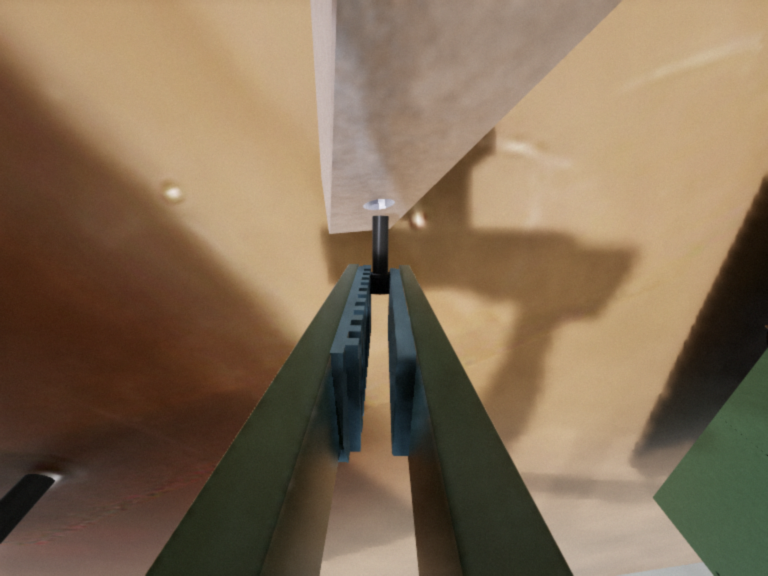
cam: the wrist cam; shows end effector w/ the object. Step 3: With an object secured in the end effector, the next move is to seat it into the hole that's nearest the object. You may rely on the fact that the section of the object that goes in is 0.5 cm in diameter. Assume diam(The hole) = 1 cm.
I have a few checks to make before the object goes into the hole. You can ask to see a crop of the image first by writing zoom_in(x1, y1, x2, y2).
zoom_in(290, 150, 450, 310)
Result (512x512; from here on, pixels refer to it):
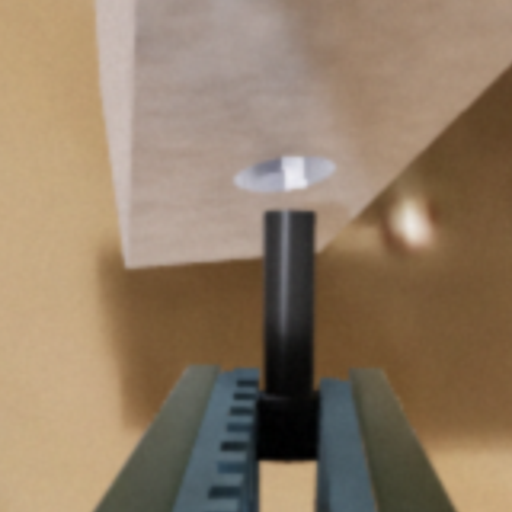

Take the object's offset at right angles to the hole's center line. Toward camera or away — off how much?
2.6 mm toward the camera.

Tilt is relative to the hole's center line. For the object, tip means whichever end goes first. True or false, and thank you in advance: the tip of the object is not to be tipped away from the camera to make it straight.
False

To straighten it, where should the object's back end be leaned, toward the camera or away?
It should be leaned toward the camera.

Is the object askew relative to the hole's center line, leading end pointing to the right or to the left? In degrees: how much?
Right, 8°

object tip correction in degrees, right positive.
-8

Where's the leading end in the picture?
(289, 213)

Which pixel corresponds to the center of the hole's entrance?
(284, 174)

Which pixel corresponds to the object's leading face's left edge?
(262, 213)

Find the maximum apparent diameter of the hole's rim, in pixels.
101 px

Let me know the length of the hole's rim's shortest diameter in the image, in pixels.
32 px

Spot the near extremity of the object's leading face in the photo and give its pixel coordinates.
(288, 209)

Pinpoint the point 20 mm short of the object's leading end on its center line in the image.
(289, 424)

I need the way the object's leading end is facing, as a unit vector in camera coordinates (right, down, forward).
[0.00, -0.99, -0.16]

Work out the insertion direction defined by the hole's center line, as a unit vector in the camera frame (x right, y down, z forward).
[-0.13, -0.99, -0.03]

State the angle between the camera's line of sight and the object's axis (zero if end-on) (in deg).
83°

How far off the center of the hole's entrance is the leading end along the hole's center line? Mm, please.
4.4 mm

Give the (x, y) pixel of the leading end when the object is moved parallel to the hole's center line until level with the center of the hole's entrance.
(283, 166)

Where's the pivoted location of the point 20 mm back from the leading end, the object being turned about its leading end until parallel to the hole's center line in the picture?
(317, 424)
